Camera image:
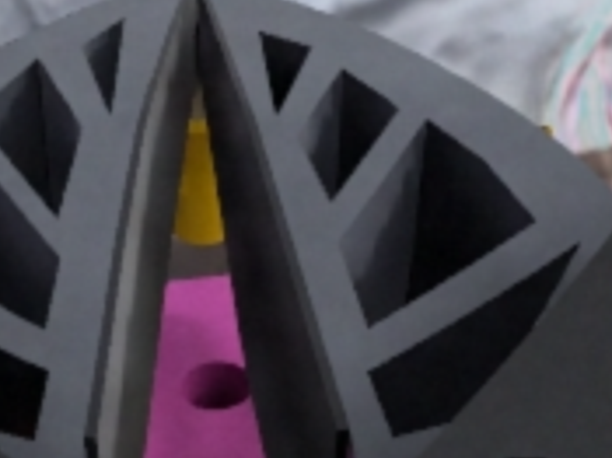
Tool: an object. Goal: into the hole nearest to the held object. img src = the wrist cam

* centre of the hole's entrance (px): (216, 385)
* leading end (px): (204, 224)
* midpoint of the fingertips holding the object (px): (195, 65)
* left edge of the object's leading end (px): (169, 226)
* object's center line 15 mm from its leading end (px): (198, 121)
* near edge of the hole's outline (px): (218, 410)
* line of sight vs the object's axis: 50°
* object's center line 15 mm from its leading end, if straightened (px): (195, 116)

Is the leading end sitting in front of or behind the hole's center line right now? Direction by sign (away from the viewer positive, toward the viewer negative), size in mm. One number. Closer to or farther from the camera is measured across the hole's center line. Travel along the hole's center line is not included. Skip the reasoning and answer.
4.5

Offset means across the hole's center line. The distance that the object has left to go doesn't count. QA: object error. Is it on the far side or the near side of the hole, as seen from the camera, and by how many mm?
Far side, 4.5 mm

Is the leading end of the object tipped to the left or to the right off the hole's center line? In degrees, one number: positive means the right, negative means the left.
-1
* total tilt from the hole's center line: 4°
